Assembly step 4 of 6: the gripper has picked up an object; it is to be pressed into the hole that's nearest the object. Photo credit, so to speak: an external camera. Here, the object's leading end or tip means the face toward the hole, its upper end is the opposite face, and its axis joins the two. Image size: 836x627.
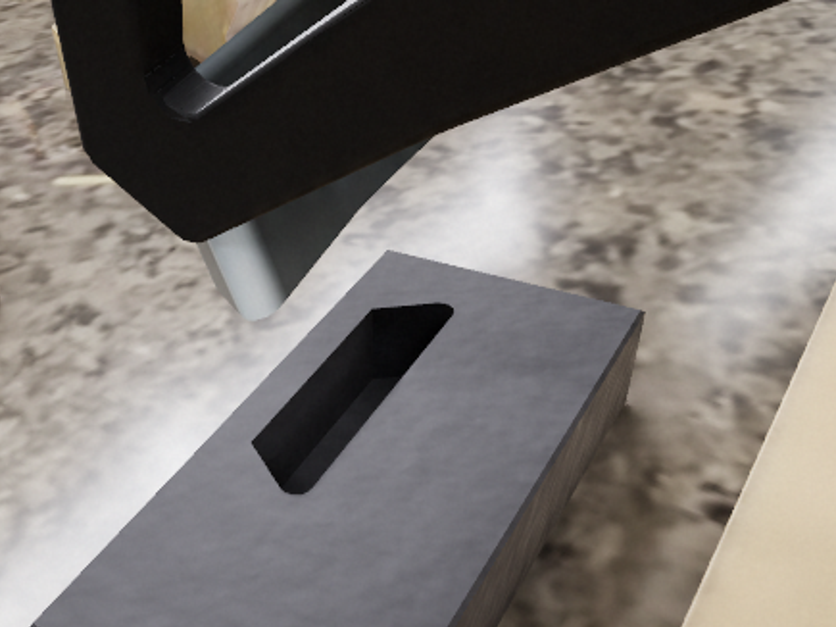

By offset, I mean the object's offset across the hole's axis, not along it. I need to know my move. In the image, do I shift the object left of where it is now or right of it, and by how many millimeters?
Right of it, 1.1 mm
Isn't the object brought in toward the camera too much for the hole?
Yes
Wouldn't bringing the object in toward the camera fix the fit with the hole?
No
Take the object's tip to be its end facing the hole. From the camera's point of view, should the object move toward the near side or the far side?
Toward the far side.
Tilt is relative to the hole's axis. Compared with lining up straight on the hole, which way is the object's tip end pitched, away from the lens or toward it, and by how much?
Toward the lens, 7°
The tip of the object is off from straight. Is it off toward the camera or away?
toward
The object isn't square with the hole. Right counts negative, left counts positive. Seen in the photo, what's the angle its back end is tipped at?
16°
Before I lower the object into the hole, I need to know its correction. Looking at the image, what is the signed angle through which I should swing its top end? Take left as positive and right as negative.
-16°
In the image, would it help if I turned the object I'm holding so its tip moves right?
No
